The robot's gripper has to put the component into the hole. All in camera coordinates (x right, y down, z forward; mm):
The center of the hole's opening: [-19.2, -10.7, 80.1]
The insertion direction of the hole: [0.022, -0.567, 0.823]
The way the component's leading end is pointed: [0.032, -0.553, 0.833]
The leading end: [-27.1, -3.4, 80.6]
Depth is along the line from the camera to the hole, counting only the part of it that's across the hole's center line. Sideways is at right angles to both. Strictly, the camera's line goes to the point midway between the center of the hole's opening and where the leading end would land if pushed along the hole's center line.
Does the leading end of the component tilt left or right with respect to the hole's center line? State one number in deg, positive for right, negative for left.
1.0
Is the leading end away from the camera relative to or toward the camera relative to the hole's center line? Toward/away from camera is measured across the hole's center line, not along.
away
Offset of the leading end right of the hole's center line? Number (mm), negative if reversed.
-3.4
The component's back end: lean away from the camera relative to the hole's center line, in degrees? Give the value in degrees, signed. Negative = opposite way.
-0.6
